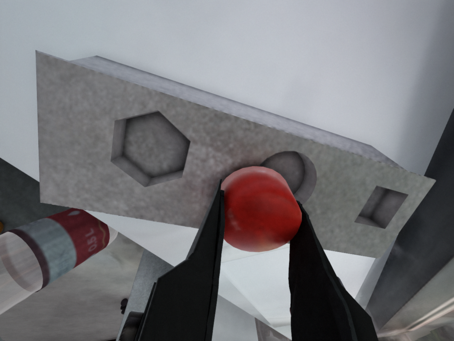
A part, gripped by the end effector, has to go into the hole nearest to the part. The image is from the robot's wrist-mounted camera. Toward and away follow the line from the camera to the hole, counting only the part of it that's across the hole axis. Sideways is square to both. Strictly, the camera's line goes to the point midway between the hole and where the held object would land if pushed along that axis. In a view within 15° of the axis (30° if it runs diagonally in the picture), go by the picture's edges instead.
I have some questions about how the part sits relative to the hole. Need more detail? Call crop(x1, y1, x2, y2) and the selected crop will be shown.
crop(130, 50, 350, 270)
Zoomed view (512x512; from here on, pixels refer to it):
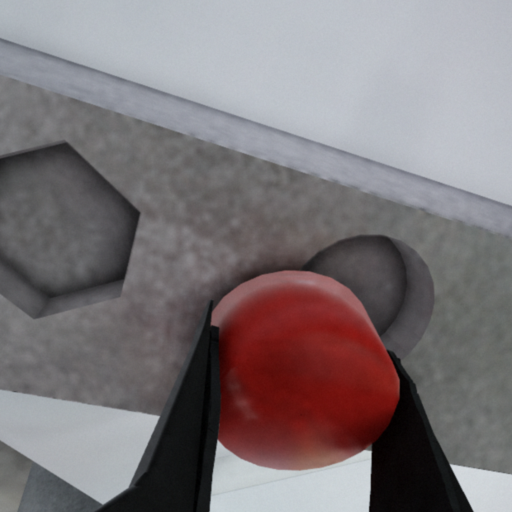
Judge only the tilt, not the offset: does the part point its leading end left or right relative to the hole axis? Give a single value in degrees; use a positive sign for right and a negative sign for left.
12
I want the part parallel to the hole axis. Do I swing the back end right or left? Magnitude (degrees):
Right, 12 deg
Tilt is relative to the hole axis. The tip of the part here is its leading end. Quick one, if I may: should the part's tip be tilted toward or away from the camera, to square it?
Away
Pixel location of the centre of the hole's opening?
(358, 312)
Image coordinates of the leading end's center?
(286, 341)
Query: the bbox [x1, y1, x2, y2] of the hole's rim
[280, 234, 434, 381]
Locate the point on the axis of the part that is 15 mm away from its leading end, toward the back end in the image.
(298, 402)
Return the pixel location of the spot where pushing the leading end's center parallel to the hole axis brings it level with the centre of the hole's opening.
(278, 327)
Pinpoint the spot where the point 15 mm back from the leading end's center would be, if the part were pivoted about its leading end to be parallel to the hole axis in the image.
(312, 387)
